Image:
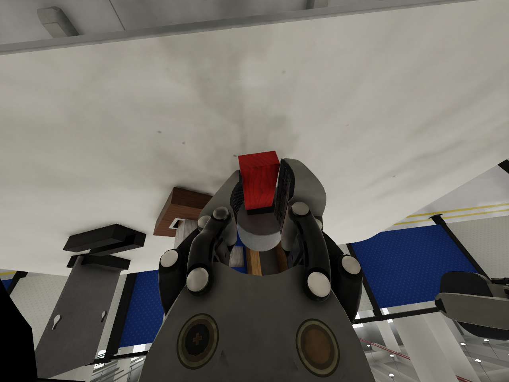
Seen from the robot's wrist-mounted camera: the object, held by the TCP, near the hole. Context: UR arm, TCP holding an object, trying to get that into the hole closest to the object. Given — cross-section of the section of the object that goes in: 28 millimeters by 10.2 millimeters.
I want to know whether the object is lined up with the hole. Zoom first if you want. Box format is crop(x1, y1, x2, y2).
crop(200, 130, 310, 240)
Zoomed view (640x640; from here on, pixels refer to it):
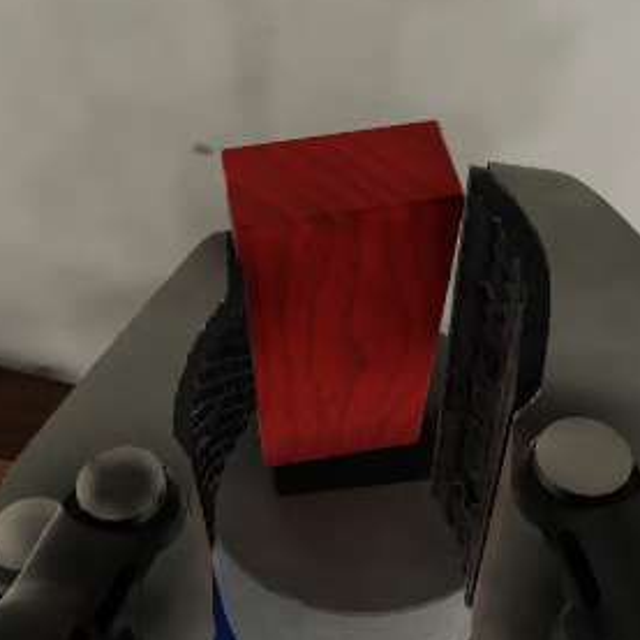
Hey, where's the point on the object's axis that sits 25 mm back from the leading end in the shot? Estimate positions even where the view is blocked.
(340, 367)
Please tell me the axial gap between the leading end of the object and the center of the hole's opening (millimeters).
2.0
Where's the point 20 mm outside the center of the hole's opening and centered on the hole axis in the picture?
(365, 390)
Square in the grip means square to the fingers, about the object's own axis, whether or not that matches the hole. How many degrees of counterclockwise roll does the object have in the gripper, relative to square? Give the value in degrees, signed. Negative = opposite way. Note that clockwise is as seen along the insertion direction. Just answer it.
12
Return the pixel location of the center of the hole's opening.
(360, 448)
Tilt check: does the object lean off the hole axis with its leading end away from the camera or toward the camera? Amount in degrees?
1° toward
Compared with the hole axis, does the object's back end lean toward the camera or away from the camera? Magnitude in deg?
1° away
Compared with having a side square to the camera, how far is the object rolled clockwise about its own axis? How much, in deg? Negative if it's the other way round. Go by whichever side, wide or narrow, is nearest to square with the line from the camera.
-11
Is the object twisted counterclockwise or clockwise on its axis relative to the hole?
Counterclockwise
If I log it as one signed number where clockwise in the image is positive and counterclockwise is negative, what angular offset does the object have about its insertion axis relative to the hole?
-3°
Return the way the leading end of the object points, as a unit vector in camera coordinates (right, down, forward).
[0.02, 0.56, 0.83]
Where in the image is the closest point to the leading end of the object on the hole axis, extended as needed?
(361, 443)
